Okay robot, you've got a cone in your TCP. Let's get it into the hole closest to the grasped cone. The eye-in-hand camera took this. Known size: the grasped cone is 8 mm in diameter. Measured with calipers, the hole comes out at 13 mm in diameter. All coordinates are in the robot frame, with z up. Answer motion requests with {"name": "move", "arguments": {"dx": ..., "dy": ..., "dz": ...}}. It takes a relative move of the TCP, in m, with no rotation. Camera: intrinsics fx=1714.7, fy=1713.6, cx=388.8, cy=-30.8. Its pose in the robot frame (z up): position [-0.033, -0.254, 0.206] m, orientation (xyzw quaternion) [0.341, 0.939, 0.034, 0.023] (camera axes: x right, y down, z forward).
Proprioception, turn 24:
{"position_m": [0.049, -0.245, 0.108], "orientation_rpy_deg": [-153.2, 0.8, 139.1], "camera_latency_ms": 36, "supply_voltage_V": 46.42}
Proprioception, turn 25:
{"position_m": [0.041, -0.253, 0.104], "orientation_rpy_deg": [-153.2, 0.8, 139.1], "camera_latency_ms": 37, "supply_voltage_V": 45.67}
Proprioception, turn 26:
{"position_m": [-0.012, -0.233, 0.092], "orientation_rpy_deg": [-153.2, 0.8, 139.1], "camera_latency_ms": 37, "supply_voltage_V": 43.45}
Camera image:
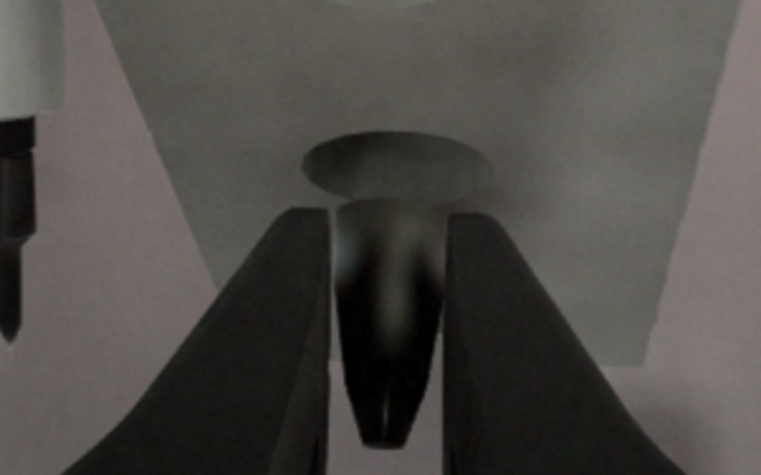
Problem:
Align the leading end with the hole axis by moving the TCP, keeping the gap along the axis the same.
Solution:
{"name": "move", "arguments": {"dx": -0.002, "dy": -0.002, "dz": 0.004}}
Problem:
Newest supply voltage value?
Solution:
43.45 V
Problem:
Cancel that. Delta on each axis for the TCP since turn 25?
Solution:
[-0.053, 0.020, -0.012]
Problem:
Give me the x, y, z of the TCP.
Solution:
[-0.012, -0.233, 0.092]
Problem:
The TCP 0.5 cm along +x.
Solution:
{"name": "move", "arguments": {"dx": 0.005, "dy": 0.000, "dz": 0.000}}
